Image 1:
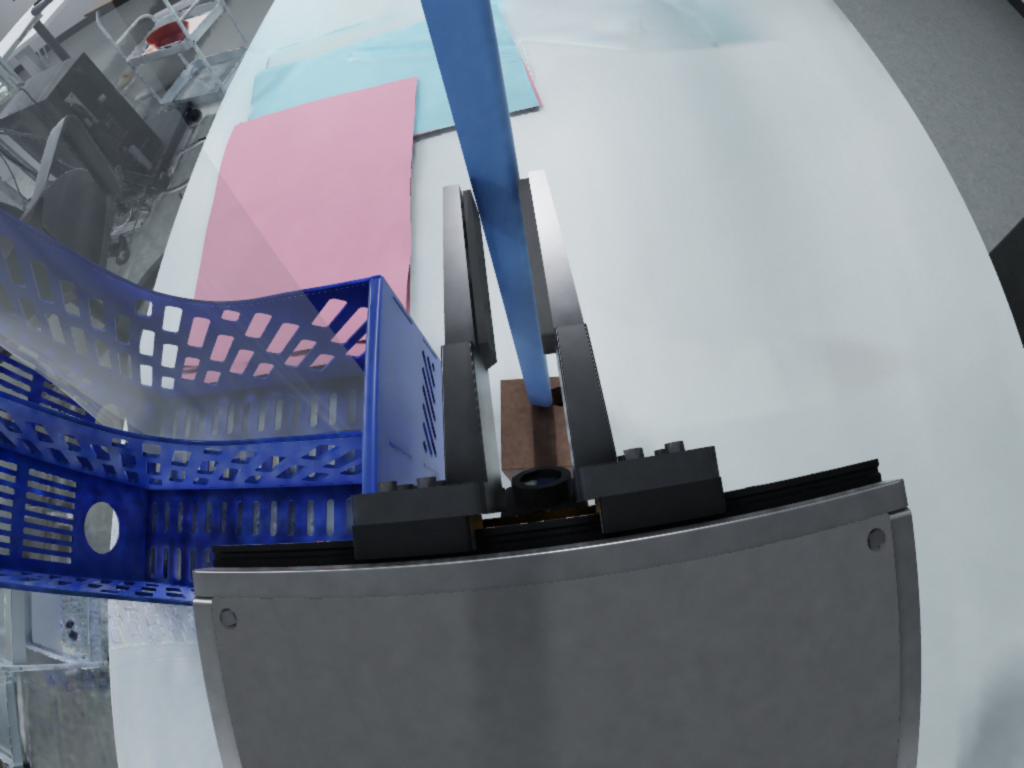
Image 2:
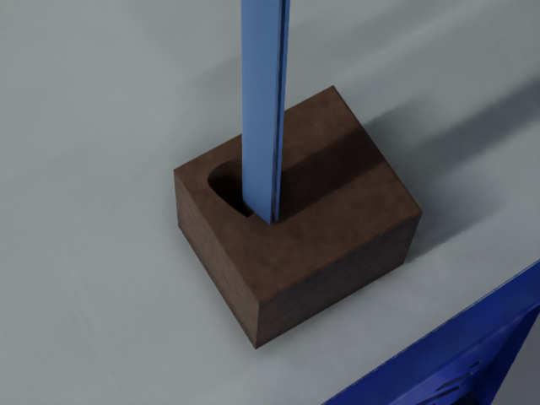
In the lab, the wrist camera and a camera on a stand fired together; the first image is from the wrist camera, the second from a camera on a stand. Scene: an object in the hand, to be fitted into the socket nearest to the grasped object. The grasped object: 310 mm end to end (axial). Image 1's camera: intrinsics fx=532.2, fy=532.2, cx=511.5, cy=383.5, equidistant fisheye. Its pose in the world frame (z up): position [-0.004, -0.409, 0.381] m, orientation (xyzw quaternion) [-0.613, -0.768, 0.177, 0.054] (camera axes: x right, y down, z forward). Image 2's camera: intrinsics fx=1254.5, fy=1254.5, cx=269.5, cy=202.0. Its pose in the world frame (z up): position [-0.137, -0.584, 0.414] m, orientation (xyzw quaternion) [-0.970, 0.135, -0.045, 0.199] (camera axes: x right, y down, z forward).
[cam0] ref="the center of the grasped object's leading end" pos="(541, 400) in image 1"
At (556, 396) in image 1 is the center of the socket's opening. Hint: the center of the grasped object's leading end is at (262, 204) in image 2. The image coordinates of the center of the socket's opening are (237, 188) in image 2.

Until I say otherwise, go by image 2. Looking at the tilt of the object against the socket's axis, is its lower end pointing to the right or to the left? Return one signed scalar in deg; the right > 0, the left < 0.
1
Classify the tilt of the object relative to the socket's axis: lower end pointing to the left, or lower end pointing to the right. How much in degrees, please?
1° right
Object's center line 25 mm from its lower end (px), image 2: (263, 165)
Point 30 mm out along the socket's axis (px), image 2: (238, 141)
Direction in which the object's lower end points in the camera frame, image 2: [-0.02, 0.41, 0.91]
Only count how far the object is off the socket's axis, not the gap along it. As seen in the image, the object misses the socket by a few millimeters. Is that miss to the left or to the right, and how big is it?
To the right, 7.1 mm
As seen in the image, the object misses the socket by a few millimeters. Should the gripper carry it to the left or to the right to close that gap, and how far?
To the left, 7.1 mm
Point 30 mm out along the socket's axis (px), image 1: (553, 378)
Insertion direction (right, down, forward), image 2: [-0.03, 0.40, 0.92]
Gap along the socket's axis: 2.6 mm
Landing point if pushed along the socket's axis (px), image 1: (541, 402)
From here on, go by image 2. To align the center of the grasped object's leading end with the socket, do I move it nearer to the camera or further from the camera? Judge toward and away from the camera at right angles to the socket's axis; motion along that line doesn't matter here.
Further
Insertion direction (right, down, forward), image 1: [0.13, 0.34, 0.93]
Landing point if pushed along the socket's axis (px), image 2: (261, 207)
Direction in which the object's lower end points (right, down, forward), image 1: [0.12, 0.35, 0.93]
